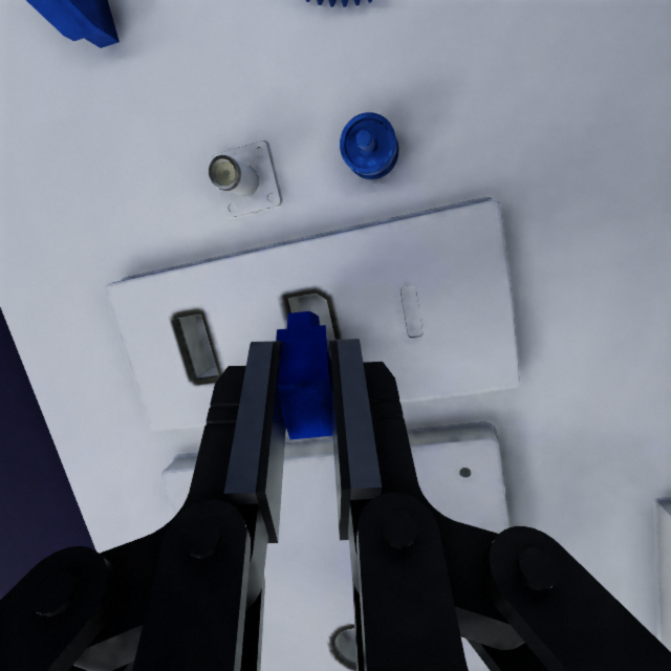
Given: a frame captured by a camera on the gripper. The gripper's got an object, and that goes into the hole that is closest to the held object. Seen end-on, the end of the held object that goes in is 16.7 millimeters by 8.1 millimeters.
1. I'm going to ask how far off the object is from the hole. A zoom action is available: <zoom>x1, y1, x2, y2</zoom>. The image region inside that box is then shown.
<zoom>200, 260, 410, 470</zoom>
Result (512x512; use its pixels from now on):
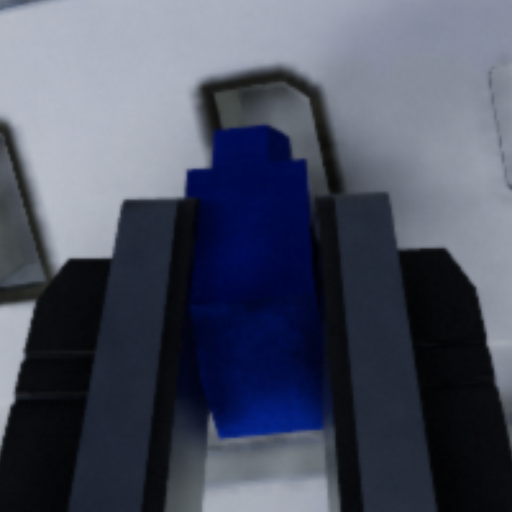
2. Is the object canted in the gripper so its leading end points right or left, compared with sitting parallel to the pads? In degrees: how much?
1.0° left
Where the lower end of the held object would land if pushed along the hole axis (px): (274, 167)
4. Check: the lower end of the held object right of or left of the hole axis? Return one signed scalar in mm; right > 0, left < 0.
0
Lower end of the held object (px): (261, 182)
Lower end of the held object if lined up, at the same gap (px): (262, 182)
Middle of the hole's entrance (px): (275, 167)
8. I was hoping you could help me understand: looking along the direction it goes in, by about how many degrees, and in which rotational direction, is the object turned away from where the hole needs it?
8.2° clockwise
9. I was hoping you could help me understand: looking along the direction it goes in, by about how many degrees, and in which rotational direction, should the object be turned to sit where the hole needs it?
8.2° counterclockwise
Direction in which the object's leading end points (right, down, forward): [-0.06, -0.68, 0.73]
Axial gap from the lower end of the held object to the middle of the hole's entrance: 7 mm
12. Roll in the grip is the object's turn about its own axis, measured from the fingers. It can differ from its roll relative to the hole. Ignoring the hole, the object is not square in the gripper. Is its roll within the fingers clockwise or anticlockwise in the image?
Anticlockwise
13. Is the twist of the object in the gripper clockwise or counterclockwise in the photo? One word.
counterclockwise
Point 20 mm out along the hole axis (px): (230, 216)
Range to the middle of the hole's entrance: 11.7 cm
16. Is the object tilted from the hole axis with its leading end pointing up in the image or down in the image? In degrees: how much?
28.1° up
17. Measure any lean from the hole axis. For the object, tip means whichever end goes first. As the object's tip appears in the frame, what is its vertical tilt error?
Tip tilted up
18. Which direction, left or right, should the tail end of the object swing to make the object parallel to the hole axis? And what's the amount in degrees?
11.9° left
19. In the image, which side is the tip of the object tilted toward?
Left
